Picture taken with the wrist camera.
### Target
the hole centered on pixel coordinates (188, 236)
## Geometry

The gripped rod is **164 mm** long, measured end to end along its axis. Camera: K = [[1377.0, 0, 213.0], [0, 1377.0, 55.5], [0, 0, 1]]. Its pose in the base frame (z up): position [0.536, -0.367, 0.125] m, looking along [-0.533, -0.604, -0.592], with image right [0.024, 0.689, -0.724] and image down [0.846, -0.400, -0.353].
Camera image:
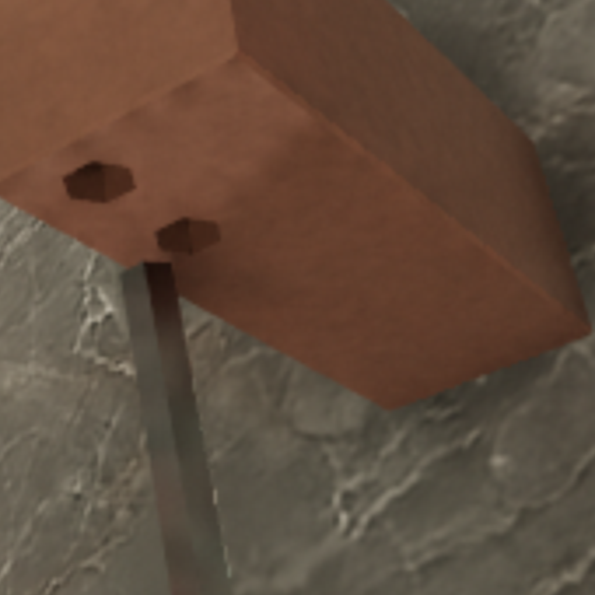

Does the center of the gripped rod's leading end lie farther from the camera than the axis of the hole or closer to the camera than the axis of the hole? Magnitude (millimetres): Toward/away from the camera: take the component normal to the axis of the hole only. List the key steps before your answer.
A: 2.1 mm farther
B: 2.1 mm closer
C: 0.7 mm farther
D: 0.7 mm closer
Leading end at (147, 275), hole at (188, 236)
Gap along the axis ≈ 2.2 mm
Pushed straight in, it lands at (145, 253)
Its miss has a component of 11.9 px farther from the camera
Scale that way ≈ 5.74 px/mm
Offset = 11.9 / 5.74 = 2.1 mm
Answer: A
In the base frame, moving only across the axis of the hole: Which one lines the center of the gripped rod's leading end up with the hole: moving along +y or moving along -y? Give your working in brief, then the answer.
Move right ≈ 3.9 mm, along [-0.09, 0.70, -0.71]
Move farther from the camera ≈ -2.1 mm, along [0.09, -0.70, -0.70]
y: 3.9 × 0.7 + -2.1 × -0.7 = 4.2 mm
Answer: +y
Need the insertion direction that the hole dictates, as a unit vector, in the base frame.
[-0.99, -0.13, 0.00]
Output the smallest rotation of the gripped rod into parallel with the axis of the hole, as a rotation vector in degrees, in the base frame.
[0, -2, -3]
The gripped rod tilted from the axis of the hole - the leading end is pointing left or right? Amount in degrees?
4° left
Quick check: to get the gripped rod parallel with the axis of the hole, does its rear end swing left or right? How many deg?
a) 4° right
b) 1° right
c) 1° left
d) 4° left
d
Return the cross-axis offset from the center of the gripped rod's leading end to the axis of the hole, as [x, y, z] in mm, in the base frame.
[-0.6, 4.2, -1.3]
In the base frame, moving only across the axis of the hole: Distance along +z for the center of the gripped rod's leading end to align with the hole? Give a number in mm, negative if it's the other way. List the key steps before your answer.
Move right ≈ 3.9 mm, along [-0.09, 0.70, -0.71]
Move farther from the camera ≈ -2.1 mm, along [0.09, -0.70, -0.70]
z: 3.9 × -0.71 + -2.1 × -0.7 = -1.3 mm
Answer: -1.3
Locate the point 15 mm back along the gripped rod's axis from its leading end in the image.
(175, 436)
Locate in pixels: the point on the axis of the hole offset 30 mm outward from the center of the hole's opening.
(230, 586)
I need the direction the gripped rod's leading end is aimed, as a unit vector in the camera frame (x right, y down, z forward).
[-0.18, -0.77, 0.62]
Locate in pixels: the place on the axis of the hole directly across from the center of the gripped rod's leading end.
(190, 258)
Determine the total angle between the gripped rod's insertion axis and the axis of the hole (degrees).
4
